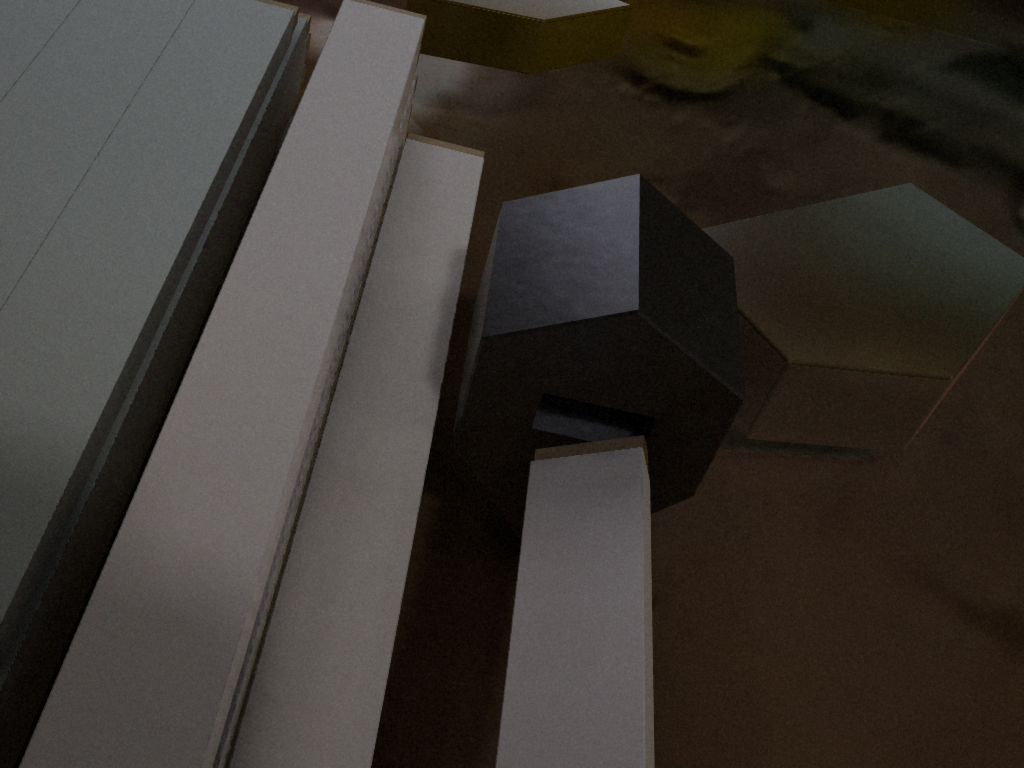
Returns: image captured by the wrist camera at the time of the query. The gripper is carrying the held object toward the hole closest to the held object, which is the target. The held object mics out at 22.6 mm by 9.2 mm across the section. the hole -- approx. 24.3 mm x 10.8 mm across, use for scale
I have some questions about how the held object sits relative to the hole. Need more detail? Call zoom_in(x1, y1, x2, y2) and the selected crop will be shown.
zoom_in(190, 148, 810, 768)
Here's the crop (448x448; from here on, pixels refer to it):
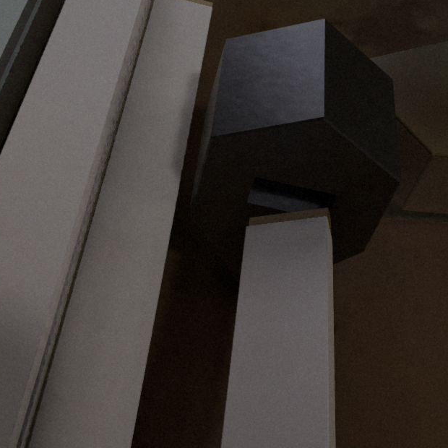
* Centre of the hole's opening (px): (291, 198)
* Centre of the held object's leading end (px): (289, 218)
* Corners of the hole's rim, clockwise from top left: (255, 176), (337, 195), (326, 220), (246, 202)
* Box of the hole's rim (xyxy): [246, 176, 337, 220]
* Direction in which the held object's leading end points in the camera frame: [0.09, -0.58, 0.81]
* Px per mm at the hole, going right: 3.5

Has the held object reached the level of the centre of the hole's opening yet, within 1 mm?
No
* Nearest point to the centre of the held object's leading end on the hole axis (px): (290, 219)
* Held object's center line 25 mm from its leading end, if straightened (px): (286, 288)
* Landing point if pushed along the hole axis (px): (290, 198)

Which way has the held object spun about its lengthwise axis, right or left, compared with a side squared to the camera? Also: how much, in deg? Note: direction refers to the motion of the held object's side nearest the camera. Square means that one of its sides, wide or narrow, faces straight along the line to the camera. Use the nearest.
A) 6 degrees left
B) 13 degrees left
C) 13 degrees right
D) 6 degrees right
B

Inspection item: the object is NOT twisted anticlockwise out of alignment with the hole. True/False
False

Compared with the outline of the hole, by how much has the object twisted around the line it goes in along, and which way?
Anticlockwise, 27°.

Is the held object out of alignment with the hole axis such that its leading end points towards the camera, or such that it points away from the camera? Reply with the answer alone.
Away
